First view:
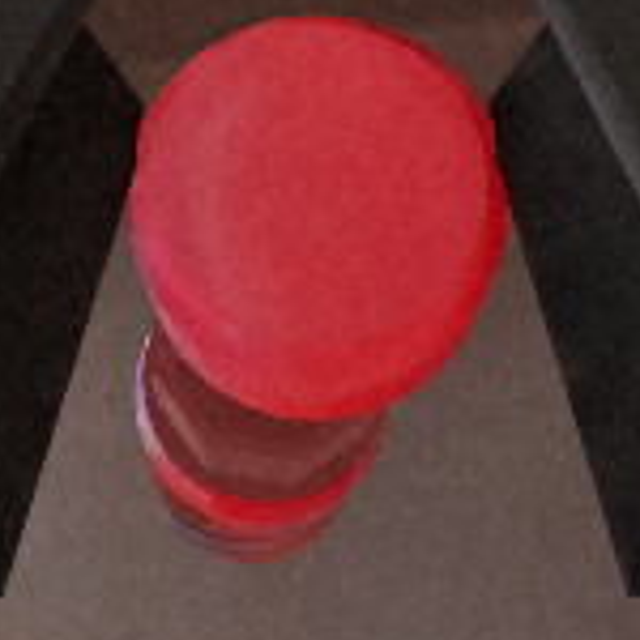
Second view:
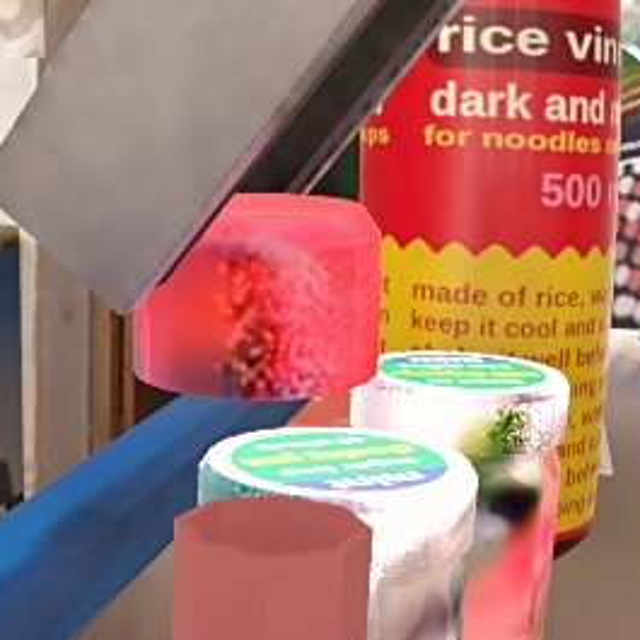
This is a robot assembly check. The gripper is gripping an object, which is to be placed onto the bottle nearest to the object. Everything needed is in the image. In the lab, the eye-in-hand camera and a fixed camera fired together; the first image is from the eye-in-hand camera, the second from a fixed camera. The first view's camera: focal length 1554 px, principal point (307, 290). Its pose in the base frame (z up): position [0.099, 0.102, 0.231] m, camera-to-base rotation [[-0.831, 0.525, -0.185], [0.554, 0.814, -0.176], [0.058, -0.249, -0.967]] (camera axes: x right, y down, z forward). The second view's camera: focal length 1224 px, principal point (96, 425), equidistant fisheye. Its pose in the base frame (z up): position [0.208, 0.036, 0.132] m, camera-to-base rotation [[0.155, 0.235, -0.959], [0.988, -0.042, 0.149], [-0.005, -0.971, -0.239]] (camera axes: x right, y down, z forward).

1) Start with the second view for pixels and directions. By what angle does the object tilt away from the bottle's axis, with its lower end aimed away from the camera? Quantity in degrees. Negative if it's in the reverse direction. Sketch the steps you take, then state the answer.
If it were straight, the object would be seen about 79° from end-on
It's seen about 75° from end-on
Its rear end leans 79 - 75 = 4° towards the camera, so its lower end points away from the camera
Answer: 4
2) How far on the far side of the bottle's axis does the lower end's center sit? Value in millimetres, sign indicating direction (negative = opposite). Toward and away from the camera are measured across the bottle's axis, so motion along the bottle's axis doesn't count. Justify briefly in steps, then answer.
The second view: lower end at (255, 369), bottle at (273, 524)
The first view: lower end at (317, 253), bottle at (272, 340)
Let g be the gap along the axis, d the offset away from the second view's camera, and s the offset to the right in the second view
s ≈ -2.6 mm
In the second view it looks 18.1 mm out along the axis: 0.95 g + 0.31 d = 18.1
In the first view it looks 2.5 mm across the axis (right is positive): 0.9 d + 0.43 s = 2.5
Solving: g = 17.7 mm, d = 4.0 mm
Answer: 4.0
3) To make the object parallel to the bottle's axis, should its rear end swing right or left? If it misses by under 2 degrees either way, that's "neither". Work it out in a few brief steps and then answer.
Lower end at (255, 369)
20 mm back along its center line: (255, 200)
If it were straight, that would be at (258, 199)
The difference has a component of 3.1 px left
At about 8.68 px/mm, that's 3.1 / 8.68 = 0.4 mm
Its rear end leans asin(0.4 / 20) = 1° that way, so its lower end points right
Answer: neither
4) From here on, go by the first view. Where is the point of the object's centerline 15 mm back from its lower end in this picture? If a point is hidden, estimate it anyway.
(316, 199)
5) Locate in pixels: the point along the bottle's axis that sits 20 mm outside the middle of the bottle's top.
(281, 288)
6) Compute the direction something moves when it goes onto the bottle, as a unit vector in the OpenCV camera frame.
[-0.06, 0.25, 0.97]
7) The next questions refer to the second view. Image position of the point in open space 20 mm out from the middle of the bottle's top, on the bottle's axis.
(278, 357)
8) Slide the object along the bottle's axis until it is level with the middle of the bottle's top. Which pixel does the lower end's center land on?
(251, 513)
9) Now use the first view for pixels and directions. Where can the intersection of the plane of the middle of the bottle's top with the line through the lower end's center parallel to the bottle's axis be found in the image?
(305, 303)
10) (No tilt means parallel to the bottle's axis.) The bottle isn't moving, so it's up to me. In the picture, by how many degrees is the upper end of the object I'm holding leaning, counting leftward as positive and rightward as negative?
4°
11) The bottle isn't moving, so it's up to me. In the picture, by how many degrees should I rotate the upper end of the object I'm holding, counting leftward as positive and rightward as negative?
-4°
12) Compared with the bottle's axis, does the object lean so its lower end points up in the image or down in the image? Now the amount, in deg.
0 degrees
